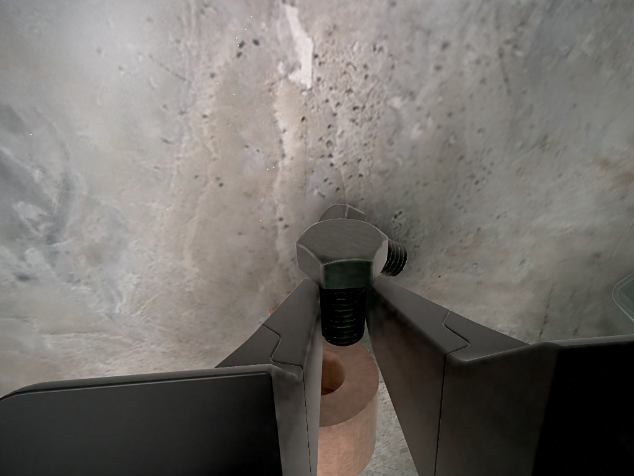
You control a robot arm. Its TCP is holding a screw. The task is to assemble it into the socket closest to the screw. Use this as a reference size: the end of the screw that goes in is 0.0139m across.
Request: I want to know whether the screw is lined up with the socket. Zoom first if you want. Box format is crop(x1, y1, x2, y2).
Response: crop(180, 160, 480, 460)
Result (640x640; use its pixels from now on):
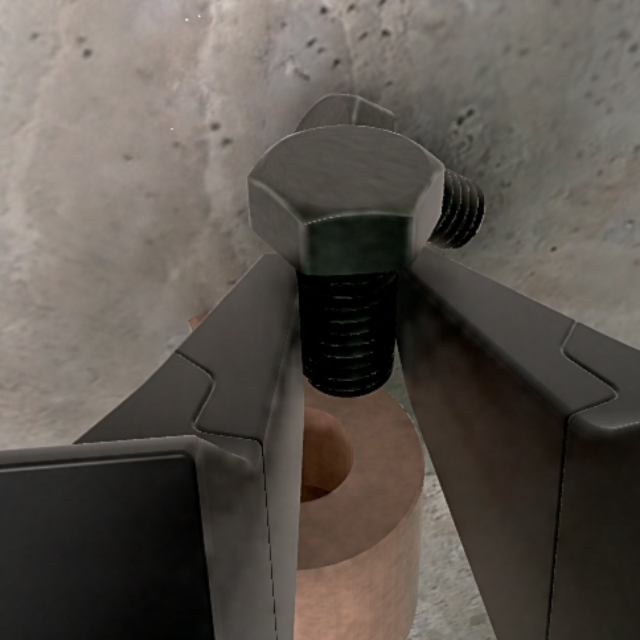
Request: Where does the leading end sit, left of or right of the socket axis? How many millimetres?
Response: Right, 9 mm
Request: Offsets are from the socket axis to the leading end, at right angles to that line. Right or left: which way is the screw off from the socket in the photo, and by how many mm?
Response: Right, 9 mm
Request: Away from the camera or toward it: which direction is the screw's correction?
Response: Away from the camera.
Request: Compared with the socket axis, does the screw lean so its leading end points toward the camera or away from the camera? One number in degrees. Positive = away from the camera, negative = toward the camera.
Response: +1
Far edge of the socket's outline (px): [294, 406]
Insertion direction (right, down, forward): [0.05, 0.87, 0.49]
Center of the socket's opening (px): [294, 451]
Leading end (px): [347, 366]
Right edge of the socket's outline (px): [354, 449]
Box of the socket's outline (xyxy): [234, 406, 354, 503]
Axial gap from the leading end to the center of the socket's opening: 22 mm
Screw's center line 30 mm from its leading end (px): [348, 189]
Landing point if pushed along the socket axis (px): [349, 470]
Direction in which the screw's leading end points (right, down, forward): [0.03, 0.86, 0.50]
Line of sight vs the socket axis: 41°
